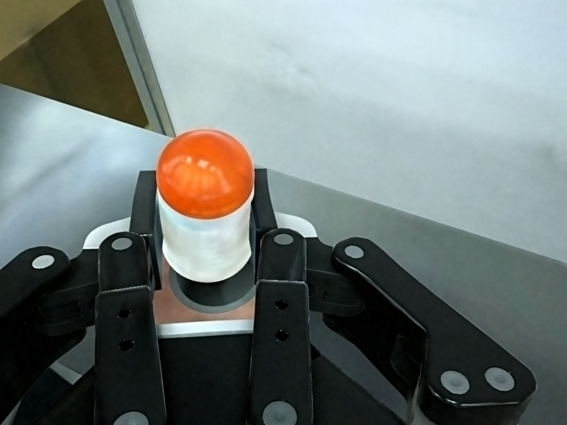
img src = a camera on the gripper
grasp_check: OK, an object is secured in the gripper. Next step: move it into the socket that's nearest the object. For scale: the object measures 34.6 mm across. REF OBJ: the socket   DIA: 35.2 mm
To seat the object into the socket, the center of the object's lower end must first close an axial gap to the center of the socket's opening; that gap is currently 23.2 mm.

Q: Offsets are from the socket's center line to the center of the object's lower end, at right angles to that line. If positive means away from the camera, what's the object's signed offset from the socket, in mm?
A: -1.8 mm
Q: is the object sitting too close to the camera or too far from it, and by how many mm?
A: too close to the camera, 1.8 mm
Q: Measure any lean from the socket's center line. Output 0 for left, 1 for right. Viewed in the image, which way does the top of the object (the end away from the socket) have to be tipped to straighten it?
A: 0
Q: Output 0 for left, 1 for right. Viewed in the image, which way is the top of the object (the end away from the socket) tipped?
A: 1
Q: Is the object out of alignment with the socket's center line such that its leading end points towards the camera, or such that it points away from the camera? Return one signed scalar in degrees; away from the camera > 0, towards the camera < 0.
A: 11
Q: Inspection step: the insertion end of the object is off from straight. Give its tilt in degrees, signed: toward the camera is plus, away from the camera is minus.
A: -11°
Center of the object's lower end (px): (208, 241)
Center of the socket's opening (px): (218, 268)
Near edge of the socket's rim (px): (229, 303)
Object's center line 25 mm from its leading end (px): (207, 210)
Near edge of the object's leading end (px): (220, 282)
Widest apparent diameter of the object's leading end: 90 px
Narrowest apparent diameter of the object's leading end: 81 px
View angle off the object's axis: 25°
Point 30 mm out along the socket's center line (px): (205, 227)
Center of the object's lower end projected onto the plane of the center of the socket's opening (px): (218, 272)
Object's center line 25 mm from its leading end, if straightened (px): (195, 201)
